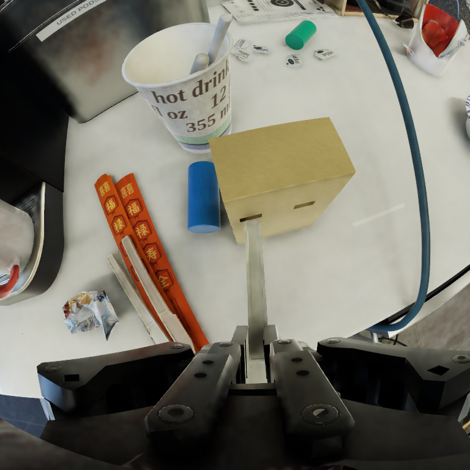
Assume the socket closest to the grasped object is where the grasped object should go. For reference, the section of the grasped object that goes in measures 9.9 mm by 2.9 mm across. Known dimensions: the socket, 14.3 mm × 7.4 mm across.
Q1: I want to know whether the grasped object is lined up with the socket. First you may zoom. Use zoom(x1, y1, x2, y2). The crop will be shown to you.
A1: zoom(200, 190, 300, 290)
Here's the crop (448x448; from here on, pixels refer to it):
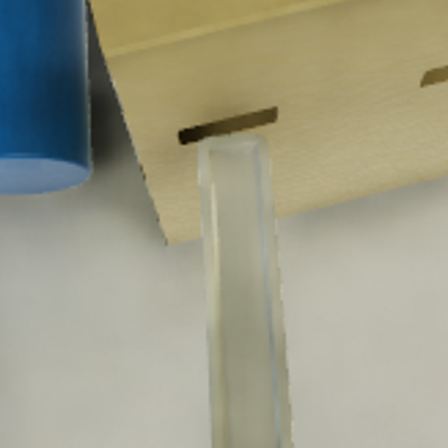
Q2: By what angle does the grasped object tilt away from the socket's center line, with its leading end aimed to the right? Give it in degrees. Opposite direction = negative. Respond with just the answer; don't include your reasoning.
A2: 10.6
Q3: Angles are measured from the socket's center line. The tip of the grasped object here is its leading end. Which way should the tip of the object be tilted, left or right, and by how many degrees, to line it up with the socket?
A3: Left, 10.6 degrees
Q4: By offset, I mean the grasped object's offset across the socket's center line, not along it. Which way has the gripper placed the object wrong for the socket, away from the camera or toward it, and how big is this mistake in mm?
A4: Toward the camera, 4.8 mm.
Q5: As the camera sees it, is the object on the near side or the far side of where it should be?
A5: the near side
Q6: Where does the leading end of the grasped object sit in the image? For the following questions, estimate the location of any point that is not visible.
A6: (232, 137)
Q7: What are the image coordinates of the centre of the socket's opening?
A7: (228, 126)
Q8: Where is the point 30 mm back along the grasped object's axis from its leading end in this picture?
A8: (247, 361)
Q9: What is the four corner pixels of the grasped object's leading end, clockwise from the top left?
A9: (196, 137), (268, 132), (267, 138), (197, 143)
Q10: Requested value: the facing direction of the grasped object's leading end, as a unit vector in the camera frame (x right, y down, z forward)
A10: [-0.05, -0.97, 0.23]
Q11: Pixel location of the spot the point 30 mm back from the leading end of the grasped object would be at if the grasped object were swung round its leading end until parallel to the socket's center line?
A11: (289, 354)
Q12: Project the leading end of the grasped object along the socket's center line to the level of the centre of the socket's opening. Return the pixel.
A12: (226, 116)
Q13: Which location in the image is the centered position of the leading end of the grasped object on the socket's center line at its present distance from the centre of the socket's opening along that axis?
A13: (233, 147)
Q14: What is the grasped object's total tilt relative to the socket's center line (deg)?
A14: 10.6 deg
